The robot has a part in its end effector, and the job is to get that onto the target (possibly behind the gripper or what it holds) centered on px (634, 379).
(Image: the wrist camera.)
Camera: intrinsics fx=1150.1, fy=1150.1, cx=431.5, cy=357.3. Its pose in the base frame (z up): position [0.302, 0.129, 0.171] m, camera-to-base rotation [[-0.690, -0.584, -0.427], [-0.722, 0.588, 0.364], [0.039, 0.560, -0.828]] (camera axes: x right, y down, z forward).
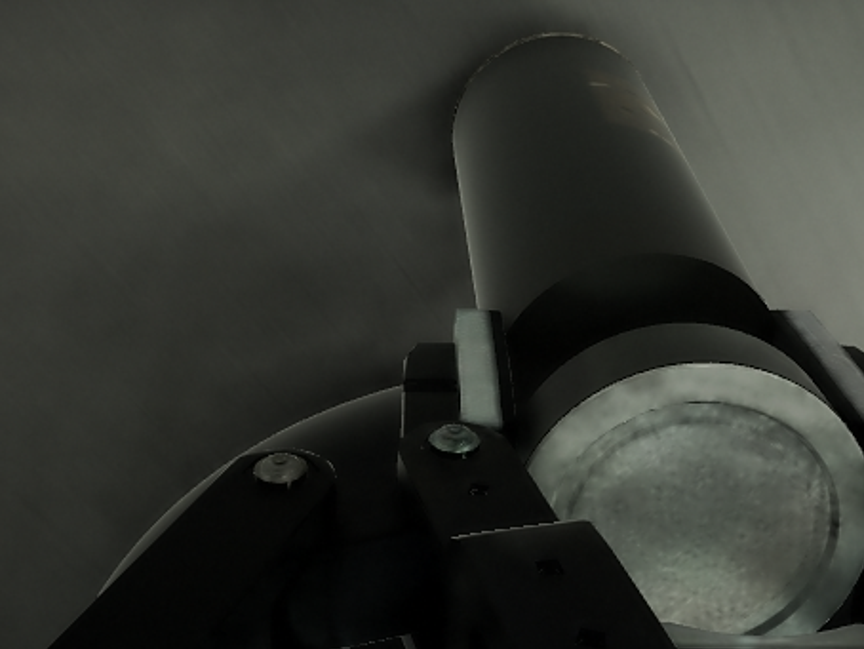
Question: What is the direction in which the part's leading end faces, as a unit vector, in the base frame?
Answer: [-0.19, 0.11, -0.98]

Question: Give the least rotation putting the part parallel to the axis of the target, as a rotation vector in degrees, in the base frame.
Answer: [-7, -11, 0]

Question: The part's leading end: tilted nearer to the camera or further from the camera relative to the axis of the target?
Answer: further

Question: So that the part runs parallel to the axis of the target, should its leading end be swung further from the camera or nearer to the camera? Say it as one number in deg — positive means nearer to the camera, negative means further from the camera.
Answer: 13

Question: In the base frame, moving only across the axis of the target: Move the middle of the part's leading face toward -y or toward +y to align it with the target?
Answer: +y

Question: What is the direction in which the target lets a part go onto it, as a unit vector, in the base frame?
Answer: [0.00, 0.00, -1.00]

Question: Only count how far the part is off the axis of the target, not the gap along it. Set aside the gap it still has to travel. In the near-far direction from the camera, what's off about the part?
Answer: It's too near the camera.

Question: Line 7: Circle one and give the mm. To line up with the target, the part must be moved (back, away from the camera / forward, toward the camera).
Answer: Back, away from the camera, 2.1 mm

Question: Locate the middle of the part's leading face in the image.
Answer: [668, 480]

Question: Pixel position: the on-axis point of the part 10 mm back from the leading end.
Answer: [685, 521]

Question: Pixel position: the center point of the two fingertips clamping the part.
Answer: [624, 364]

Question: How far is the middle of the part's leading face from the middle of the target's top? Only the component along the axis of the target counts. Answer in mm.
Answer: 24.3 mm

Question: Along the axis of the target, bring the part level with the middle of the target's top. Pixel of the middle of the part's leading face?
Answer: [632, 366]

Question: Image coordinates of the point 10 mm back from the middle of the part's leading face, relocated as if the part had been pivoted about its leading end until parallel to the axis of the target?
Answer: [687, 536]
